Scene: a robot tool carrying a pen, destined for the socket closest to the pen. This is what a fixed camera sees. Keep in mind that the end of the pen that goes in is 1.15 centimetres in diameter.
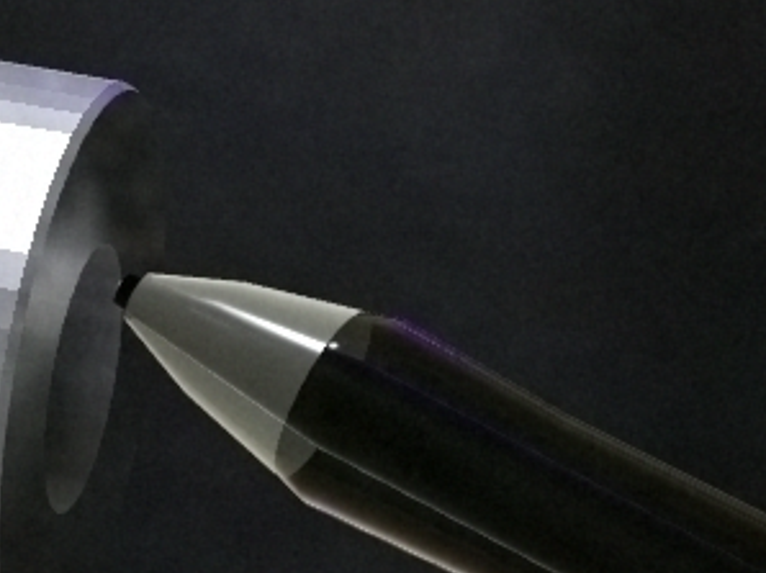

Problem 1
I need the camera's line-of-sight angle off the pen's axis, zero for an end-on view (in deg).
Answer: 73.9
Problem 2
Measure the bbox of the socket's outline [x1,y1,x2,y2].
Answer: [43, 243, 122, 513]
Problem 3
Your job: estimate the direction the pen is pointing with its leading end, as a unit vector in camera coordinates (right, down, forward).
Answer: [-0.86, -0.44, 0.26]
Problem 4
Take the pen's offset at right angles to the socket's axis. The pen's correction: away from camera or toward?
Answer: Toward the camera.
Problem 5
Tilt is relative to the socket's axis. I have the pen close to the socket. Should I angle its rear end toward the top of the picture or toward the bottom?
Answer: Top
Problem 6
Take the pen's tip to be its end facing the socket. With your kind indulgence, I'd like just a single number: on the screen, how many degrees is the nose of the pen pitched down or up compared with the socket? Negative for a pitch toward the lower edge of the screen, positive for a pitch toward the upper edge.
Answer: +17.1°
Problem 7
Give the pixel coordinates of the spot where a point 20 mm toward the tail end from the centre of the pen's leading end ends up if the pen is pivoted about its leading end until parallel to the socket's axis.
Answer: (462, 347)
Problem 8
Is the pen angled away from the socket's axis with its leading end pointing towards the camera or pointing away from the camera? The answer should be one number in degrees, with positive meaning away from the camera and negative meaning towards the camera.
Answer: 3.5
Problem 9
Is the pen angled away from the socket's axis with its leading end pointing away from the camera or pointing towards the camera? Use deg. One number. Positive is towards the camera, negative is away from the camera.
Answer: -3.5
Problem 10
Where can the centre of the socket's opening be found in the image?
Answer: (83, 378)
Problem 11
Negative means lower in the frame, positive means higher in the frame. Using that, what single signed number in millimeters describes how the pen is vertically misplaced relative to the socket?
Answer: +5.3 mm
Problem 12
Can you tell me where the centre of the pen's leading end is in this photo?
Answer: (115, 286)
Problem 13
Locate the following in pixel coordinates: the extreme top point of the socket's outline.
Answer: (107, 242)
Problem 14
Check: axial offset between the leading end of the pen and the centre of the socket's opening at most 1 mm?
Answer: Yes
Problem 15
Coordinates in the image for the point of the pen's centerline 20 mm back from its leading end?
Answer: (424, 448)
